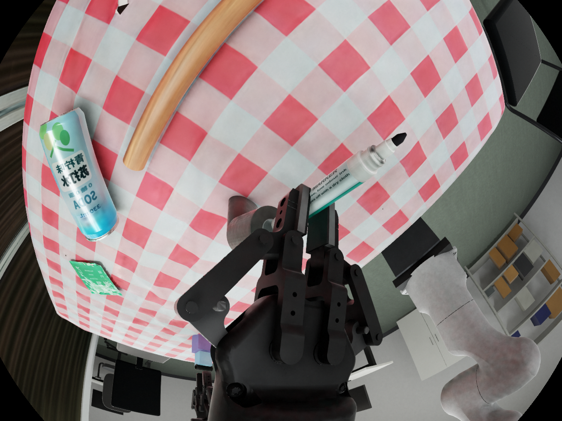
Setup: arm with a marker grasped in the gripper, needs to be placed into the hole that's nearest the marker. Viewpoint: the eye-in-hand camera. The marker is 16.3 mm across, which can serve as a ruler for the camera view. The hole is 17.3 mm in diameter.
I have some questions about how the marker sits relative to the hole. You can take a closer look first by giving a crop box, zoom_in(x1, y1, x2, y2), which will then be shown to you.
zoom_in(240, 180, 340, 280)
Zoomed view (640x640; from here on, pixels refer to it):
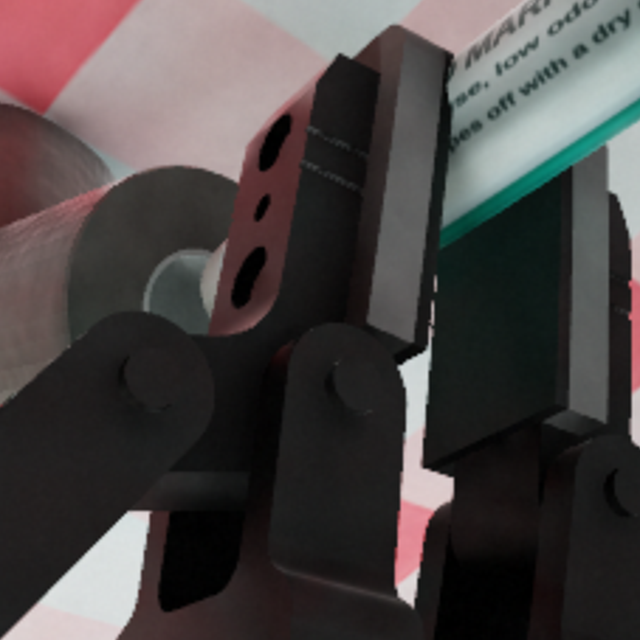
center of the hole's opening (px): (201, 317)
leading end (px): (248, 298)
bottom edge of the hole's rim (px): (216, 379)
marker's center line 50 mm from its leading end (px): (476, 135)
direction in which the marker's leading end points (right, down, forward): [-0.49, 0.40, 0.77]
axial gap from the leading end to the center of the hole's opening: 6.3 mm
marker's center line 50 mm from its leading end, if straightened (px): (534, 224)
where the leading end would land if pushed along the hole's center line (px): (220, 305)
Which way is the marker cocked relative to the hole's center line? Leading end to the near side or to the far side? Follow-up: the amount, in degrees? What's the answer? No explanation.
far side, 5°
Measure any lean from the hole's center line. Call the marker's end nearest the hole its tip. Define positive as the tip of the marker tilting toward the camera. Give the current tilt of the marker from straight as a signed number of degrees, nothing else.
-5
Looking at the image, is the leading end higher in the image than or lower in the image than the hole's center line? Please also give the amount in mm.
higher, 1.0 mm
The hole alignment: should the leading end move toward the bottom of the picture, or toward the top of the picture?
down
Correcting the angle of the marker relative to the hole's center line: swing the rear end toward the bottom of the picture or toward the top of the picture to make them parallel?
down
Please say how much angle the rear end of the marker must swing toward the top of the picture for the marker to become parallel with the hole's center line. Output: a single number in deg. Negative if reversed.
-12
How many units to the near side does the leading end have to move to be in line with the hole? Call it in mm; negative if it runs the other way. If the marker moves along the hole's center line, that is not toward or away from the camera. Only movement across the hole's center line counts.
3.6
